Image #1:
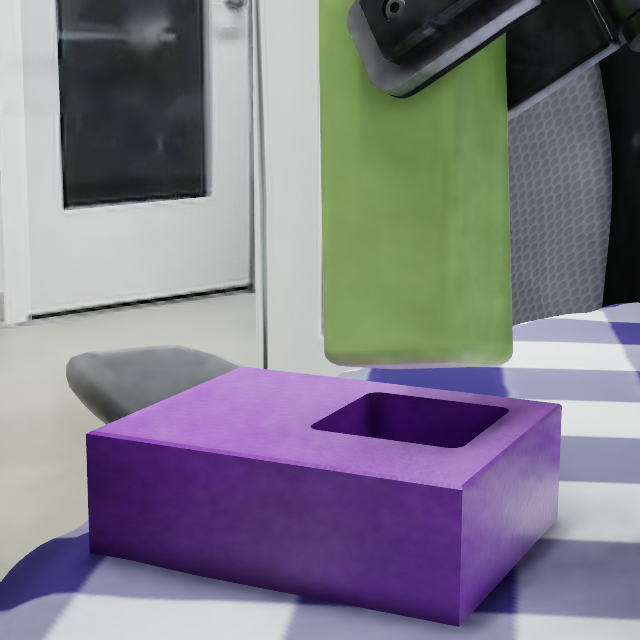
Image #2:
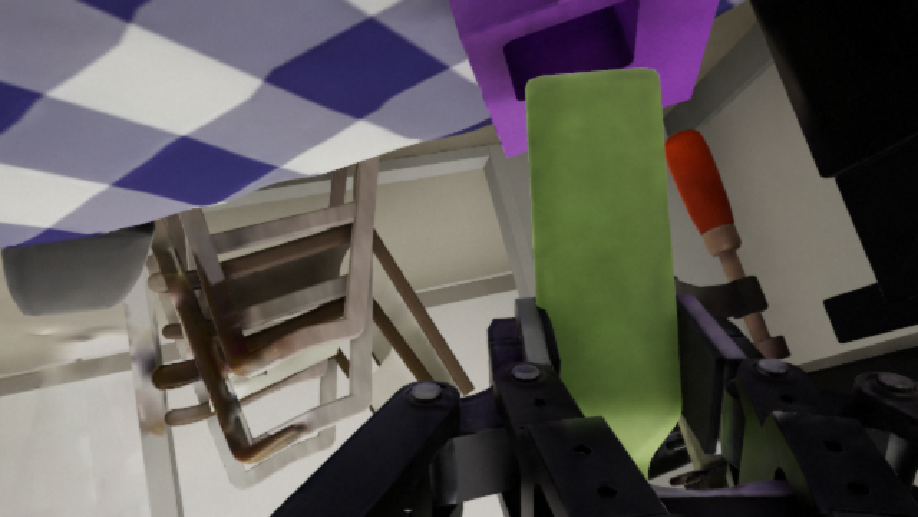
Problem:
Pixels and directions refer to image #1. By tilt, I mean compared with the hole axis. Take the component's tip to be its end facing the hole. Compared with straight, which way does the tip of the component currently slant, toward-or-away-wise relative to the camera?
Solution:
Toward the camera

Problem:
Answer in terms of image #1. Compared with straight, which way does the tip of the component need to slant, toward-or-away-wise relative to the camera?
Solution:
Away from the camera

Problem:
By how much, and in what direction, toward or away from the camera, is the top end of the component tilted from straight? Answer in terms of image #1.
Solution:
15° away from the camera

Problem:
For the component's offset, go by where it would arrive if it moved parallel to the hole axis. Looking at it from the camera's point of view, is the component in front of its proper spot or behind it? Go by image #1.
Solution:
front

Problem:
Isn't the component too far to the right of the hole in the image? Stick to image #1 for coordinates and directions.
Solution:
Yes

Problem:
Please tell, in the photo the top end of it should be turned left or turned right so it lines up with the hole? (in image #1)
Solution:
right

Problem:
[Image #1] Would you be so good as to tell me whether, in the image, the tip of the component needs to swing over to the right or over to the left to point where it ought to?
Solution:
It needs to swing 2° over to the left.

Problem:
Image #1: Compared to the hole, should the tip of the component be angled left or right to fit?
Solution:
Left.
